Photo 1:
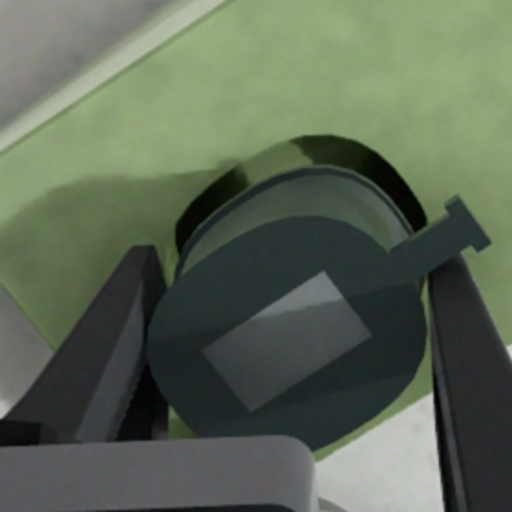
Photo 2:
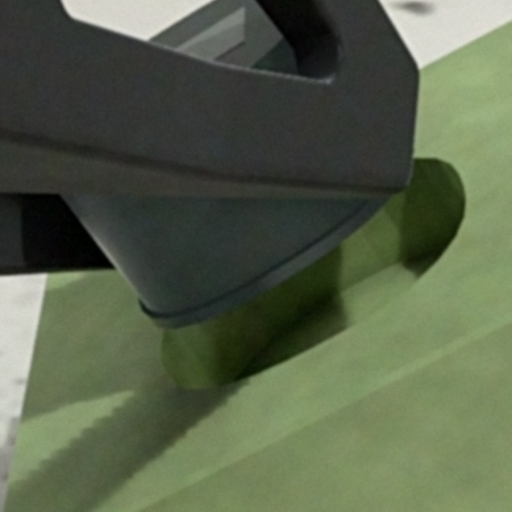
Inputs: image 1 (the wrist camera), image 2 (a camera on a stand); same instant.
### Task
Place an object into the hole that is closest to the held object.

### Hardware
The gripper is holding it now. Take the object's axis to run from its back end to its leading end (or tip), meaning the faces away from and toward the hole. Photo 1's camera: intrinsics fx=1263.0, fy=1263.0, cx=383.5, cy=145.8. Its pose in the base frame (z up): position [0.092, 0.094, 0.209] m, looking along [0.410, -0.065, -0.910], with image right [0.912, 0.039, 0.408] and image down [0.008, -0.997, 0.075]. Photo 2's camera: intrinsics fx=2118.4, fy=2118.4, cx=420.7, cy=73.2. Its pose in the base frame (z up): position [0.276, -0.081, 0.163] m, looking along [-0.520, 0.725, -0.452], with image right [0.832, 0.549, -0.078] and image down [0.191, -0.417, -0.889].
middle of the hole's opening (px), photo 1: (299, 258)
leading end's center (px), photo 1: (299, 277)
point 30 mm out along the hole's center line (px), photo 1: (294, 351)
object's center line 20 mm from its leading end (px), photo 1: (286, 341)
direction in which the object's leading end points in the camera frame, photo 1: [0.01, -0.28, 0.96]
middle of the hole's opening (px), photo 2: (311, 268)
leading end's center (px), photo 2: (279, 221)
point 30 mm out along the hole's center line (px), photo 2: (162, 42)
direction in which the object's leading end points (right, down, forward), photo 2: [0.52, 0.78, 0.35]
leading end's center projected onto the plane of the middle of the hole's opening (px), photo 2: (311, 269)
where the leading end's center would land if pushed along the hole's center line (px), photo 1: (300, 259)
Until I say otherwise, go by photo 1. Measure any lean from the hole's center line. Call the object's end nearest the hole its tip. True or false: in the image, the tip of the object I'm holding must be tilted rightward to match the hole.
False
